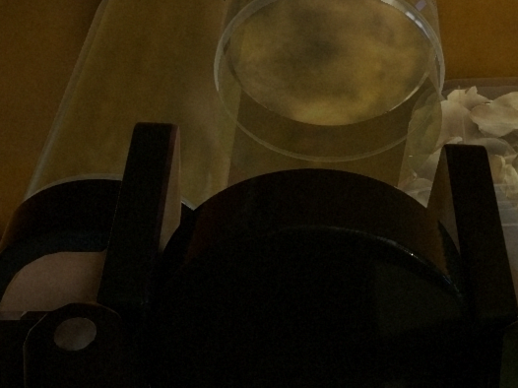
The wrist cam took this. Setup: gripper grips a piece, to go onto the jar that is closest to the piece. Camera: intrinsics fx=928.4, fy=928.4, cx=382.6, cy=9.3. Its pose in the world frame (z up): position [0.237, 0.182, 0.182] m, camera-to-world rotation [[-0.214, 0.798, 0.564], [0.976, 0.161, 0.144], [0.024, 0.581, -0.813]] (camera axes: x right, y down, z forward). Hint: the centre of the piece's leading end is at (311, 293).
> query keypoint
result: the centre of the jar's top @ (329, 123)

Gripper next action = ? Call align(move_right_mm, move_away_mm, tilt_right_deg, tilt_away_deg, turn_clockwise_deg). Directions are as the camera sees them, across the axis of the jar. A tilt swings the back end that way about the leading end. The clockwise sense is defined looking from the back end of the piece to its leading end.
align(1.7, -2.8, -1, 10, 0)
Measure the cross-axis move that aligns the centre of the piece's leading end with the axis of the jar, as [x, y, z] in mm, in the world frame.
[-3.0, 1.2, 0.0]
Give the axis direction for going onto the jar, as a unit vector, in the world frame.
[0.00, 0.00, -1.00]
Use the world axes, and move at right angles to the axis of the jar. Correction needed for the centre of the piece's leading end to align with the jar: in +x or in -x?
-x
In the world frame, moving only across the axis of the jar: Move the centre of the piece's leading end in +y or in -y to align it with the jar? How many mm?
+y, 1.2 mm
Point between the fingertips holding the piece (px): (311, 169)
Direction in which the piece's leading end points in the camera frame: [-0.05, -0.43, 0.90]
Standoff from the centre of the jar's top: 33.3 mm
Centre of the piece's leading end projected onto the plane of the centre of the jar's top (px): (319, 135)
